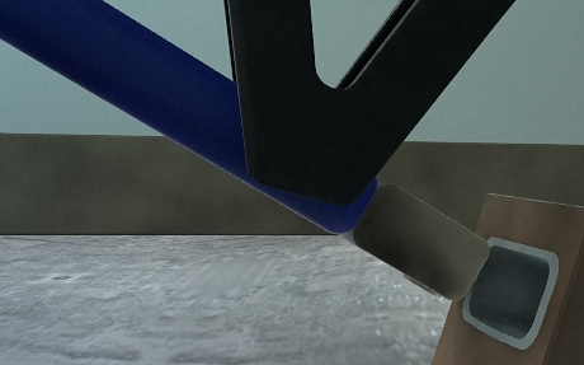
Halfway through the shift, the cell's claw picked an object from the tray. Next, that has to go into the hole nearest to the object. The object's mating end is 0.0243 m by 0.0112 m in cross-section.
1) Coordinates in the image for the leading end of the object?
x=459, y=270
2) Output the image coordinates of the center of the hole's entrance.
x=505, y=290
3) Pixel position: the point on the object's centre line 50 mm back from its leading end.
x=169, y=96
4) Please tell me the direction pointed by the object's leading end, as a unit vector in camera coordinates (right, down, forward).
[0.82, 0.50, 0.29]
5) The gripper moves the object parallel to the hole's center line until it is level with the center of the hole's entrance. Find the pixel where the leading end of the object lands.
x=486, y=279
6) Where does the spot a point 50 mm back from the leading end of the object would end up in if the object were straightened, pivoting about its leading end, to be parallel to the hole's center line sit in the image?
x=136, y=166
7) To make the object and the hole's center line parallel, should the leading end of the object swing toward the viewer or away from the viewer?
away
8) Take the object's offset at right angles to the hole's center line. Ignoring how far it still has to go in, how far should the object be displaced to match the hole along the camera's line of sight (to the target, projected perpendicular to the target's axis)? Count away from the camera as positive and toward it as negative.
-8.5 mm
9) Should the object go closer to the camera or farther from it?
Closer
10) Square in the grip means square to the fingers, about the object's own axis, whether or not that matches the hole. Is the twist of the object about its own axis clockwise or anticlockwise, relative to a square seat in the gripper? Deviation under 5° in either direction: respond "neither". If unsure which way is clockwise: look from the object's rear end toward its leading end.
neither
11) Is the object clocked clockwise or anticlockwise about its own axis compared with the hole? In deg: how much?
clockwise, 1°
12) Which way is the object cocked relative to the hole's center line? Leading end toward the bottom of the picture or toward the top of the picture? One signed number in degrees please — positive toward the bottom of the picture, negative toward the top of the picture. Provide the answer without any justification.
13
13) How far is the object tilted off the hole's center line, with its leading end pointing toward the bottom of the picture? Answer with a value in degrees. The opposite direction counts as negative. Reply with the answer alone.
13
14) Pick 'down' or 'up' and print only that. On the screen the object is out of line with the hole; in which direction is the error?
up
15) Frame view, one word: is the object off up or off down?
up
